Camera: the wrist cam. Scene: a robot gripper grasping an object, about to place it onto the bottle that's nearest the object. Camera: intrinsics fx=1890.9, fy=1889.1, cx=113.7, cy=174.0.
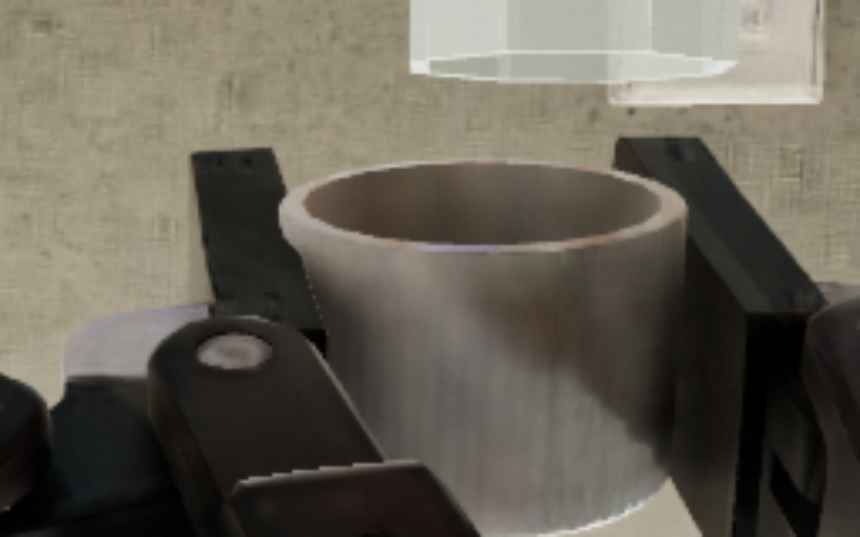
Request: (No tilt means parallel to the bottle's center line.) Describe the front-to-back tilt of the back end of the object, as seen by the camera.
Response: Leaning away from the camera

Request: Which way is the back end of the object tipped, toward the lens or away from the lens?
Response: Away from the lens

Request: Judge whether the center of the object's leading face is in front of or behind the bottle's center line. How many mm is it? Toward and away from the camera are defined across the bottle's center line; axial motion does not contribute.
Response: Hard to tell from this view: probably between 5 mm in front and 6 mm behind. A closer look or another angle would help.
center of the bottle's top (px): (566, 67)
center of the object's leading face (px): (479, 197)
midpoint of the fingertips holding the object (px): (434, 246)
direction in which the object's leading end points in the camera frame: [-0.03, -0.97, -0.23]
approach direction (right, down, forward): [0.02, -1.00, 0.04]
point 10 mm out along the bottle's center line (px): (564, 191)
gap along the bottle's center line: 11 mm
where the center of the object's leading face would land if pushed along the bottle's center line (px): (481, 65)
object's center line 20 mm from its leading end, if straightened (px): (475, 447)
